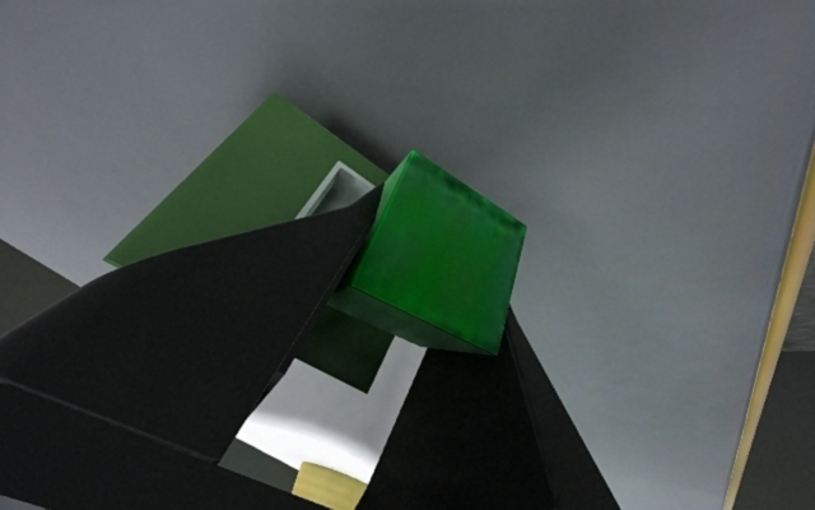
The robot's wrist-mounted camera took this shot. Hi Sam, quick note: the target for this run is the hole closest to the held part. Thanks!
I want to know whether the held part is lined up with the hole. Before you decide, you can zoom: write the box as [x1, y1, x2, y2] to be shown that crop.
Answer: [170, 130, 550, 510]
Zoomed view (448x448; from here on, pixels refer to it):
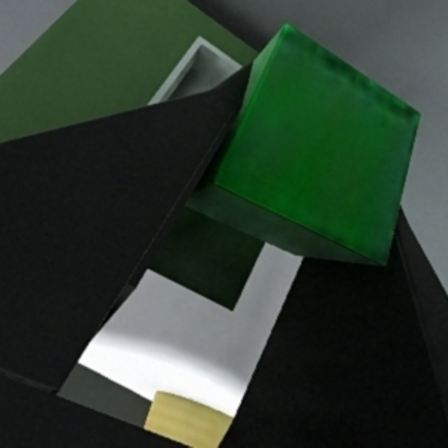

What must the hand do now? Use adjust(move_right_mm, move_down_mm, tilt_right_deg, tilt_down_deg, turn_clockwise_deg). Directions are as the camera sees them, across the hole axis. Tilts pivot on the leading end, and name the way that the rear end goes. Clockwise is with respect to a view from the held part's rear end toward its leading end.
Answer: adjust(-10.9, -14.6, -1, -1, 6)

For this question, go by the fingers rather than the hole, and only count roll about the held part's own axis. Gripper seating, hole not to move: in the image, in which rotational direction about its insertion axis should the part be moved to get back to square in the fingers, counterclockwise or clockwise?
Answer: Clockwise

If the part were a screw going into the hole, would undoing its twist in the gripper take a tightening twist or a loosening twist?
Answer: It would take a tightening twist of 6 degrees.

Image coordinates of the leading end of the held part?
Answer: (262, 171)

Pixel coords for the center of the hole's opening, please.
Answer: (225, 125)

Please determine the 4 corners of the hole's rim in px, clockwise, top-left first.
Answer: (201, 43), (300, 113), (251, 211), (131, 139)

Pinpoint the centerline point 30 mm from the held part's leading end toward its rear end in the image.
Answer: (313, 151)

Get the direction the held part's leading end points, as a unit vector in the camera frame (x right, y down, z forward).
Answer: [-0.43, 0.21, 0.88]

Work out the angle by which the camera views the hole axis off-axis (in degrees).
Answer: 24 degrees

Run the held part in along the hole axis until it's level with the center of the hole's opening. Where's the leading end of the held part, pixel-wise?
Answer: (257, 174)
